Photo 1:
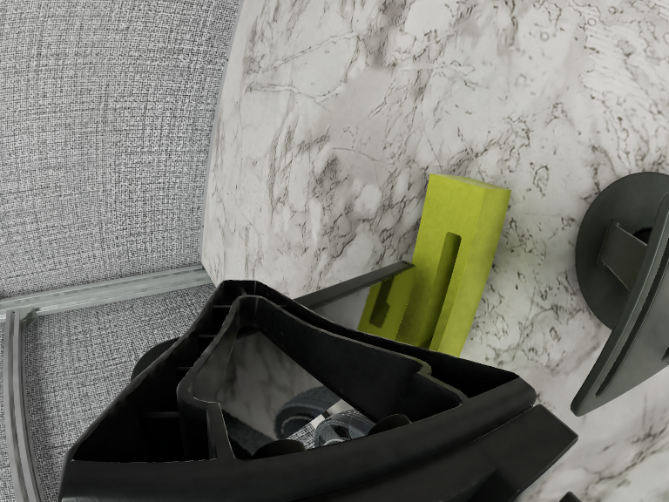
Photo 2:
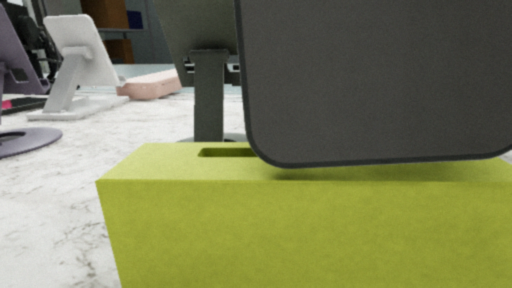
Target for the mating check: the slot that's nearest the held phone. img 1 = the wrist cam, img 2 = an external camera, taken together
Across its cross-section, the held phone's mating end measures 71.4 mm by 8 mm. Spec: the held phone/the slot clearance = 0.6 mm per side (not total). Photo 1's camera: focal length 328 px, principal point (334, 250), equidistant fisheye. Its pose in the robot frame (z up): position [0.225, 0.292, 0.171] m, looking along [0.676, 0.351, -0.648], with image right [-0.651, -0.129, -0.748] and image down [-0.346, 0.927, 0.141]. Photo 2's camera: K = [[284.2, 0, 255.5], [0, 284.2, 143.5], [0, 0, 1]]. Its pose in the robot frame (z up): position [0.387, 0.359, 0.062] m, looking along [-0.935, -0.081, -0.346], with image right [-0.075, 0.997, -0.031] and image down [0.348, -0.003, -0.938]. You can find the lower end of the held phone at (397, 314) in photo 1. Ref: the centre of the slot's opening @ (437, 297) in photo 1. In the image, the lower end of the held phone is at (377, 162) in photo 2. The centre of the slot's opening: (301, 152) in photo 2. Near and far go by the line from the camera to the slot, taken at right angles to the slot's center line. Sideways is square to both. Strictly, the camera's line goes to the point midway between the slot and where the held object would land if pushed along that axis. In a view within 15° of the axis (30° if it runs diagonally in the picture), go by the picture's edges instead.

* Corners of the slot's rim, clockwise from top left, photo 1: (446, 230), (462, 236), (426, 355), (414, 347)
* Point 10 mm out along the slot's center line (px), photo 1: (427, 302)
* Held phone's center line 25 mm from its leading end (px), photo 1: (375, 328)
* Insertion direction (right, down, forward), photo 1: [0.75, -0.14, 0.65]
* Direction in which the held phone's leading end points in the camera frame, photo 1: [0.61, -0.14, 0.78]
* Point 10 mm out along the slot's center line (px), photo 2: (302, 124)
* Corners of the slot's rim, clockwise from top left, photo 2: (202, 147), (404, 147), (416, 157), (195, 157)
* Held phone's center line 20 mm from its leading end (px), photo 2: (377, 88)
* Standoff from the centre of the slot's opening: 4 mm
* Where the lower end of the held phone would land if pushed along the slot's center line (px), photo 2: (375, 177)
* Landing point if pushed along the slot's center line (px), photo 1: (402, 312)
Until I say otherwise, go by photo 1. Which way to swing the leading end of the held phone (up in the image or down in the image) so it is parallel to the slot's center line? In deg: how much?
5° down
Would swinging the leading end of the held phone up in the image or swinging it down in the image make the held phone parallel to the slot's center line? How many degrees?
5° down
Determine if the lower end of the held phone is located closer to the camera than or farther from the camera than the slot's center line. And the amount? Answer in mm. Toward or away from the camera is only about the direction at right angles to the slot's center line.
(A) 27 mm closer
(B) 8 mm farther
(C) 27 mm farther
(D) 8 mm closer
C
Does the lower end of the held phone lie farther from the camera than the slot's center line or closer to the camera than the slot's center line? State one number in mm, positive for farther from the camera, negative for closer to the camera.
27
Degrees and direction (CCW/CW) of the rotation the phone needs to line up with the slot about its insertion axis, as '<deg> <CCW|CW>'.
3 CCW
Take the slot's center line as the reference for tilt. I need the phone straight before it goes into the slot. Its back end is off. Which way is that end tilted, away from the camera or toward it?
Toward the camera.
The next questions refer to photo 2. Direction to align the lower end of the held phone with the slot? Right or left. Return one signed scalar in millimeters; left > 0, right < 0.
23
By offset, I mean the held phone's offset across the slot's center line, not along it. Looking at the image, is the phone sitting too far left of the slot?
No
